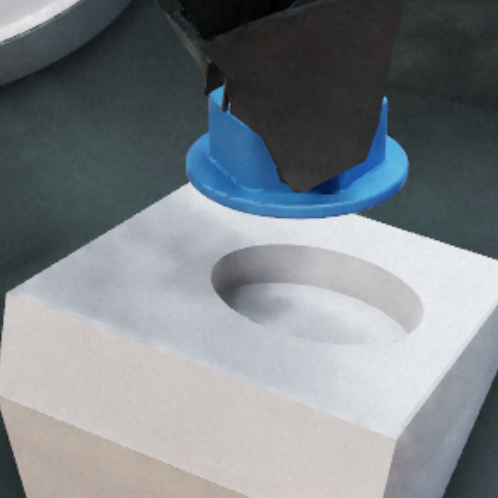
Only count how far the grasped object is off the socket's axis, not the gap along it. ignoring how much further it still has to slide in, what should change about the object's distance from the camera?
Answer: make it farther

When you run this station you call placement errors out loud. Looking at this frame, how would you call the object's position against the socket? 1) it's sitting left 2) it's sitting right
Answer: 1

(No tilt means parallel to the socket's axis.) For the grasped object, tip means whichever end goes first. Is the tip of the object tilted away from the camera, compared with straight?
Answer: Yes

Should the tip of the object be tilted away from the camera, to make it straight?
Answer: No

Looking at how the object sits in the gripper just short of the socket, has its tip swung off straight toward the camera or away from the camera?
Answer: Its tip has swung 5.0° away from the camera.

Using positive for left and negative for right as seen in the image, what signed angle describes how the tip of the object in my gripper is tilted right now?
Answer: -8.7°

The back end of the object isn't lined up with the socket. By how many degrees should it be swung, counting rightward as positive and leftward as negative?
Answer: +8.7°
